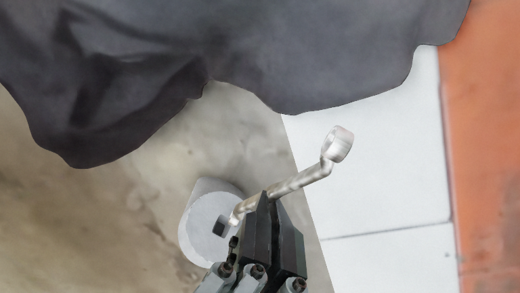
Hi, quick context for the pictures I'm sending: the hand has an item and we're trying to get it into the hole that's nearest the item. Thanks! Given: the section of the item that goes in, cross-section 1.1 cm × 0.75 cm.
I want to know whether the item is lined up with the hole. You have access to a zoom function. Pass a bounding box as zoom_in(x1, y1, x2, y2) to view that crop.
zoom_in(180, 180, 280, 280)
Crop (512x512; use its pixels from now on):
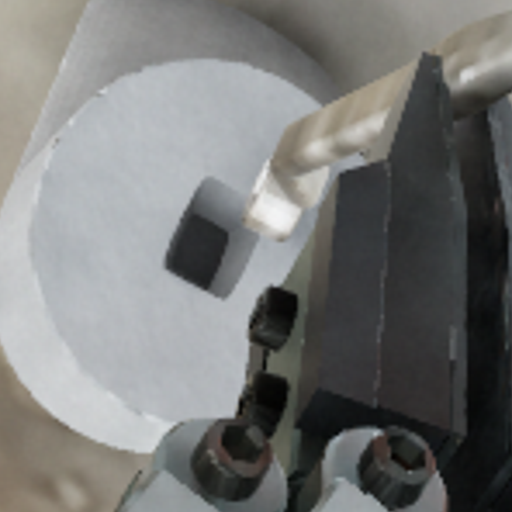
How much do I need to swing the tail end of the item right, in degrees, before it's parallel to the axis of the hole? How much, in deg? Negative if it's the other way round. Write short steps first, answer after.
Leading end at [268, 204]
50 mm back along its center line: [392, 149]
If it were straight, that would be at [402, 117]
The difference has a component of 10.3 px left
At about 7.73 px/mm, that's 10.3 / 7.73 = 1.3 mm
Its tail end leans asin(1.3 / 50) = 1° that way, so its leading end points right
So: 1
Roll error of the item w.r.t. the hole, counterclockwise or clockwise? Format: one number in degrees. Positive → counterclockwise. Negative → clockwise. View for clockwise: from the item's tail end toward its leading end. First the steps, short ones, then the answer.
Across its leading end, its midline runs from [247, 193] to [289, 214]
Matched to the hole, that would run from [248, 192] to [289, 215]
So it's rolled about 2° counterclockwise
So: 2
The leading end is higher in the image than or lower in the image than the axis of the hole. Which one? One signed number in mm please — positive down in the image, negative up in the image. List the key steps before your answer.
Leading end at [268, 204], hole at [216, 237]
Gap along the axis ≈ 2.5 mm
Pushed straight in, it lands at [263, 207]
Its miss has a component of 33.9 px up in the image
Scale that way ≈ 6.99 px/mm
Offset = 33.9 / 6.99 = 4.8 mm
So: -4.8
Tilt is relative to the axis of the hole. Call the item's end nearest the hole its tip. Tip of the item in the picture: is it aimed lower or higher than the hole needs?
higher
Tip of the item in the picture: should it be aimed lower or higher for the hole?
lower
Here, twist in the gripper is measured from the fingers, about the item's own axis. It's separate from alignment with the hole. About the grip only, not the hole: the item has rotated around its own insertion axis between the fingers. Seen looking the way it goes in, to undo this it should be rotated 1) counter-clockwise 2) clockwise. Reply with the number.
1
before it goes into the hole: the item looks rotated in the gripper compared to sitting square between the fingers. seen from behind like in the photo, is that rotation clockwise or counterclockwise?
clockwise
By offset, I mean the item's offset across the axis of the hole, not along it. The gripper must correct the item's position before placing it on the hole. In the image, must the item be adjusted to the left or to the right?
To the left
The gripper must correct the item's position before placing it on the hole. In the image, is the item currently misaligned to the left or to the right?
To the right
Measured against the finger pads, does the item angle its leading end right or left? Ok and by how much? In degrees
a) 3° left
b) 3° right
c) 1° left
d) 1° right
a
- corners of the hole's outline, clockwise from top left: [203, 172], [272, 210], [229, 304], [157, 265]
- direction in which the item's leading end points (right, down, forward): [-0.36, 0.30, 0.88]
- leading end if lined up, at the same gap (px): [221, 234]
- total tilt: 5°
